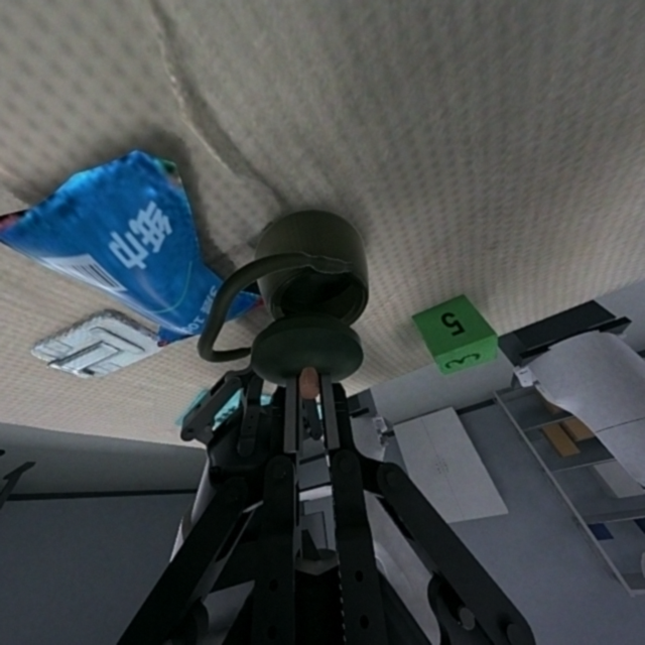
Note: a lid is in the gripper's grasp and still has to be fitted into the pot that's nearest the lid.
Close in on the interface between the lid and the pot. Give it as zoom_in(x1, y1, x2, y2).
zoom_in(200, 210, 420, 430)
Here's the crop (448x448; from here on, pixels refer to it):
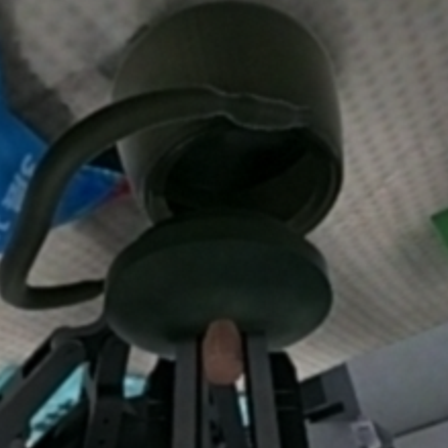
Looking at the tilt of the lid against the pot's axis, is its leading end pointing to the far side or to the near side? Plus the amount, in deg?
1° to the far side
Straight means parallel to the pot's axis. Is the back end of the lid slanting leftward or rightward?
It slants leftward.
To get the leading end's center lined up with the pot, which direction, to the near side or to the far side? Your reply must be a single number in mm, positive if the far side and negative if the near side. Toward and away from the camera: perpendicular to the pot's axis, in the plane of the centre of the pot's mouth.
+7.1
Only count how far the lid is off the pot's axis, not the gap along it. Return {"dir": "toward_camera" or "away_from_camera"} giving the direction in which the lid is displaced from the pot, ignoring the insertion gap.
{"dir": "toward_camera"}
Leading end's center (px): (218, 270)
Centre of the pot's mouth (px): (244, 200)
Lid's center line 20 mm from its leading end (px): (221, 327)
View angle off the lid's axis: 54°
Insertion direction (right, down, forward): [-0.16, -0.75, 0.64]
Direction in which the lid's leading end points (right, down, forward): [-0.08, -0.75, 0.66]
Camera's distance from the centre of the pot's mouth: 17.1 cm
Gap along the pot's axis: 34.6 mm
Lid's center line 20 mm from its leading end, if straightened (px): (226, 327)
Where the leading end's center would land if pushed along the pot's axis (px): (208, 192)
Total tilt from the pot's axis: 5°
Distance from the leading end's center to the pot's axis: 14.5 mm
